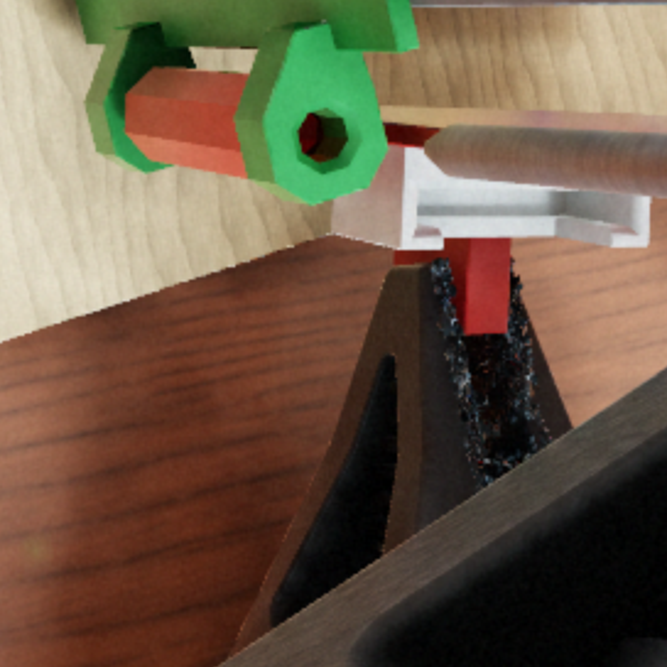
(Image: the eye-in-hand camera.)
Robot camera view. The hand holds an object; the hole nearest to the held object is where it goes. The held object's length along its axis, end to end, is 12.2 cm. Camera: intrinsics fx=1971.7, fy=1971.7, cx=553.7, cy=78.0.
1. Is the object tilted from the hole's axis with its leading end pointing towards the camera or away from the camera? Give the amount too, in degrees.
1° towards
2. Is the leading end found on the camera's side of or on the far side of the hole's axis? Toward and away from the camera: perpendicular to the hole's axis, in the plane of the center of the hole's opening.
camera's side
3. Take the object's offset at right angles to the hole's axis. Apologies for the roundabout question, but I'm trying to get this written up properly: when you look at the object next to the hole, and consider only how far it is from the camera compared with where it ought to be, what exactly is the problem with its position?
It's too close to the camera
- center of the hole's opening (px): (327, 135)
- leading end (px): (431, 148)
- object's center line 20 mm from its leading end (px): (523, 155)
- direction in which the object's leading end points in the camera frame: [-0.53, 0.00, 0.85]
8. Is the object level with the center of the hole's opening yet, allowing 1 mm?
no
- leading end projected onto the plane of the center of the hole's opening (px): (315, 134)
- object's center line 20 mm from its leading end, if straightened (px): (520, 159)
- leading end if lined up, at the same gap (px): (443, 150)
